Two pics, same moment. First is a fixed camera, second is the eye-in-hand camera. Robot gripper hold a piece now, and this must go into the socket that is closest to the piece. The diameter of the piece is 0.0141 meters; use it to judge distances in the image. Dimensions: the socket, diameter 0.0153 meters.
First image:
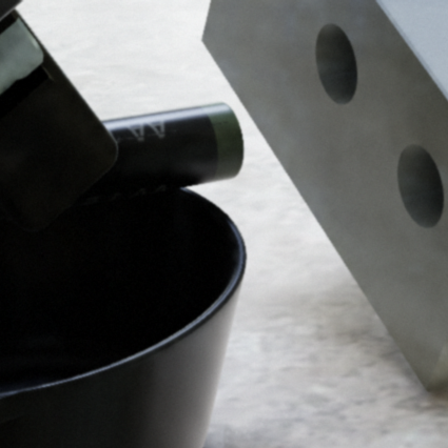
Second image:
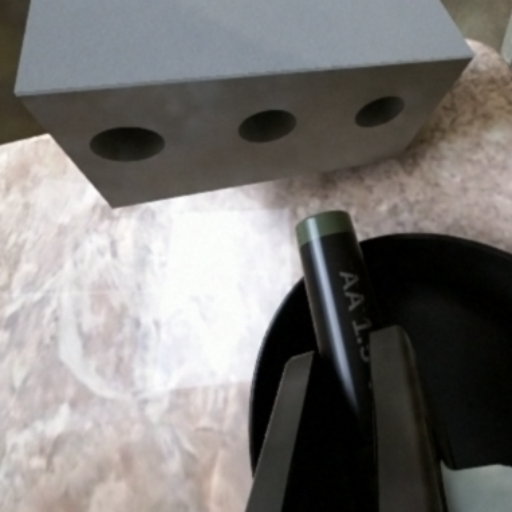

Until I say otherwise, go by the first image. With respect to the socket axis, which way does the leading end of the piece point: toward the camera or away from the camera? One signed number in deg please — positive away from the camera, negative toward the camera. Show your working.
Leading end at x=233, y=138
20 mm back along its center line: x=131, y=155
If it were straight, that would be at x=132, y=160
The difference has a component of 0.2 px away from the camera
At about 2.19 px/mm, that's 0.2 / 2.19 = 0.1 mm
Its rear end leans asin(0.1 / 20) = 0° that way
Final answer: 0
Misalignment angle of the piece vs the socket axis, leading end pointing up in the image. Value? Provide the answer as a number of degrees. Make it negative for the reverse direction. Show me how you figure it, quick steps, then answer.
Leading end at x=233, y=138
20 mm back along its center line: x=131, y=155
If it were straight, that would be at x=132, y=160
The difference has a component of 4.5 px up in the image
At about 5.7 px/mm, that's 4.5 / 5.7 = 0.8 mm
Its rear end leans asin(0.8 / 20) = 2° that way, so its leading end points down in the image
Final answer: -2
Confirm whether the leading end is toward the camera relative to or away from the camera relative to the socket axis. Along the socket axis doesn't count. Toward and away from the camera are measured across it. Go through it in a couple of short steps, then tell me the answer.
The first image: leading end at x=233, y=138, socket at x=336, y=64
The second image: leading end at x=320, y=216, socket at x=268, y=127
Let g be the gap along the axis, d the offset away from the first image's camera, and s the offset downward in the first image
s ≈ 9.6 mm
In the first image it looks 20.7 mm out along the axis: 0.88 g + 0.48 d - 0.01 s = 20.7
In the second image it looks 7.5 mm across the axis (right is positive): -0.79 d + 0.62 s = 7.5
Solving: g = 24.7 mm, d = -2.0 mm
Final answer: Toward
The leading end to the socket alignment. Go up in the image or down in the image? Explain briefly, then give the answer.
Leading end at x=233, y=138, socket at x=336, y=64
Gap along the axis ≈ 24.8 mm
Pushed straight in, it lands at x=351, y=113
Its miss has a component of 51.8 px down in the image
Scale that way ≈ 5.4 px/mm
Offset = 51.8 / 5.4 = 9.6 mm
Final answer: Up
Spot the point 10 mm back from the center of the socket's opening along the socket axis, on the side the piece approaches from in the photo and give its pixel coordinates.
x=289, y=73
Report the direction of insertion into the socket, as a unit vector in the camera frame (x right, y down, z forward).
[0.87, -0.21, 0.45]
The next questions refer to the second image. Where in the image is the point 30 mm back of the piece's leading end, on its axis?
x=356, y=356
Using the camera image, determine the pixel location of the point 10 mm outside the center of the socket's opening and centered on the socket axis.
x=275, y=160
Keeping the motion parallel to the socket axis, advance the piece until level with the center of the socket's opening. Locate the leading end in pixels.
x=297, y=132
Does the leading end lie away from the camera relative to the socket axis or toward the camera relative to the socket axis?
Away
